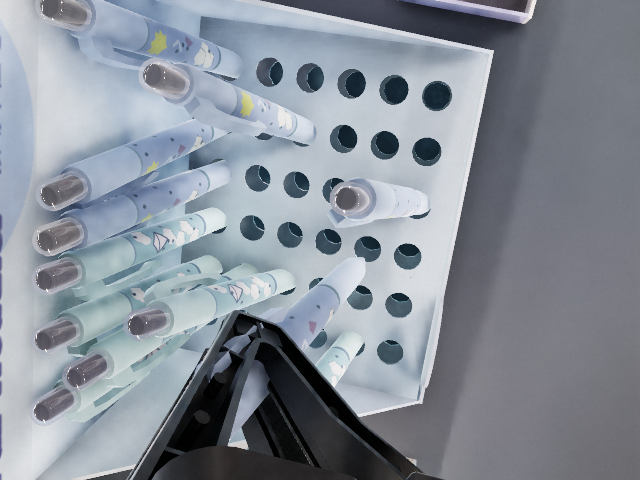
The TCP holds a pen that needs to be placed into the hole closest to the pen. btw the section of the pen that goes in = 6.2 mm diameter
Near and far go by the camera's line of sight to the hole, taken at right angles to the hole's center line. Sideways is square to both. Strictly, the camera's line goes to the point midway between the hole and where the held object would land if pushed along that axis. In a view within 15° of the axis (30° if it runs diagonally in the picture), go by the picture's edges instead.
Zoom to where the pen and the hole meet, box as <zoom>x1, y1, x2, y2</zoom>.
<zoom>310, 210, 410, 310</zoom>
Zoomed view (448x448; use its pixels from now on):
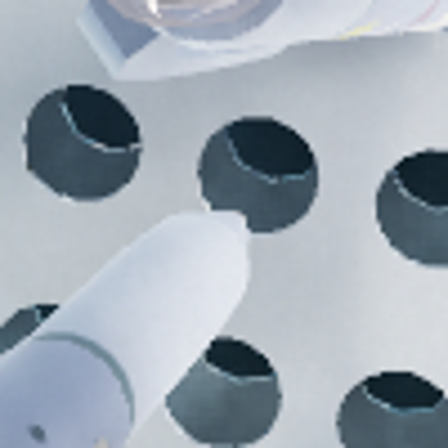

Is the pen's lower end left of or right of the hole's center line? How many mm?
left, 0.2 mm

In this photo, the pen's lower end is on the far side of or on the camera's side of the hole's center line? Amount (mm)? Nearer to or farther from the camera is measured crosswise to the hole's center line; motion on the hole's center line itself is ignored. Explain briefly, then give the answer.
Leading end at (234, 224), hole at (257, 176)
Gap along the axis ≈ 17.9 mm
Pushed straight in, it lands at (257, 171)
Its miss has a component of 4.2 px towards the camera
Scale that way ≈ 10.13 px/mm
Offset = 4.2 / 10.13 = 0.4 mm
=> camera's side, 0.4 mm

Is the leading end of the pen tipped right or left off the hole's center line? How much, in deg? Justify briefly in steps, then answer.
Leading end at (234, 224)
50 mm back along its center line: (65, 400)
If it were straight, that would be at (149, 422)
The difference has a component of 85.8 px left
At about 14.15 px/mm, that's 85.8 / 14.15 = 6.1 mm
Its tail end leans asin(6.1 / 50) = 7° that way, so its leading end points right
=> right, 7°
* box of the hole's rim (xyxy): [196, 117, 318, 235]
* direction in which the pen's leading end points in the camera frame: [0.31, -0.22, 0.93]
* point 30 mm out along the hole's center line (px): (217, 270)
